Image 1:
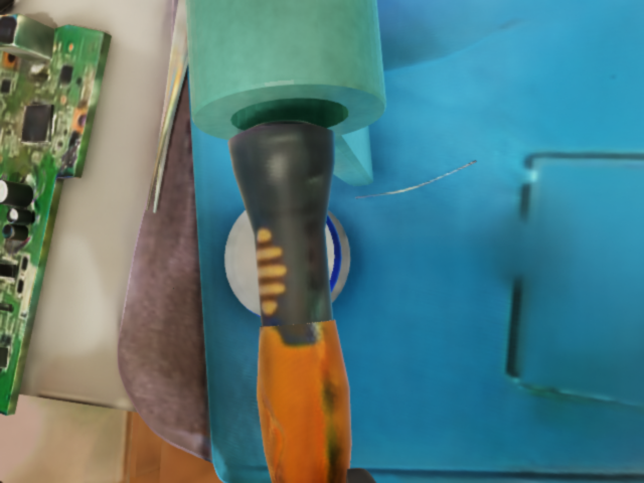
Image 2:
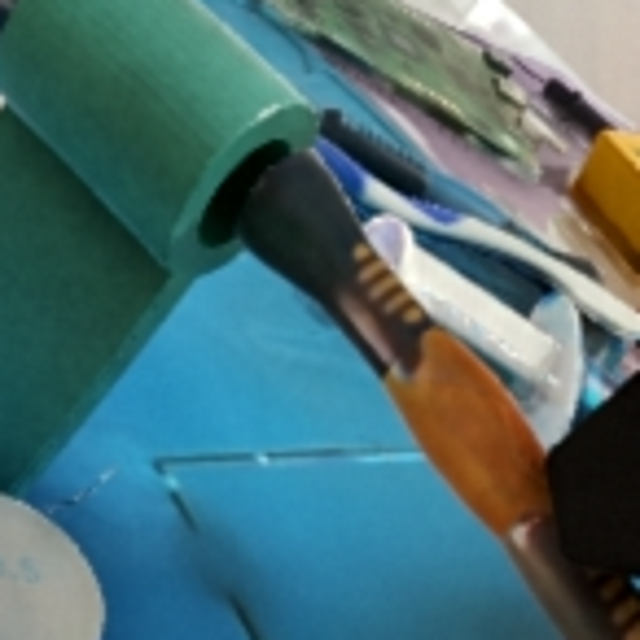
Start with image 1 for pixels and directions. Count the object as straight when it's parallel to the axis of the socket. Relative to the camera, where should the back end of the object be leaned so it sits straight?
Toward the camera

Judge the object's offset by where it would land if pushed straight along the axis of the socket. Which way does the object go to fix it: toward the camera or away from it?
Away from the camera, 3 mm.

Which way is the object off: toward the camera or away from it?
Toward the camera, 3 mm.

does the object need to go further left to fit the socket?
no

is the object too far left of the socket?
yes
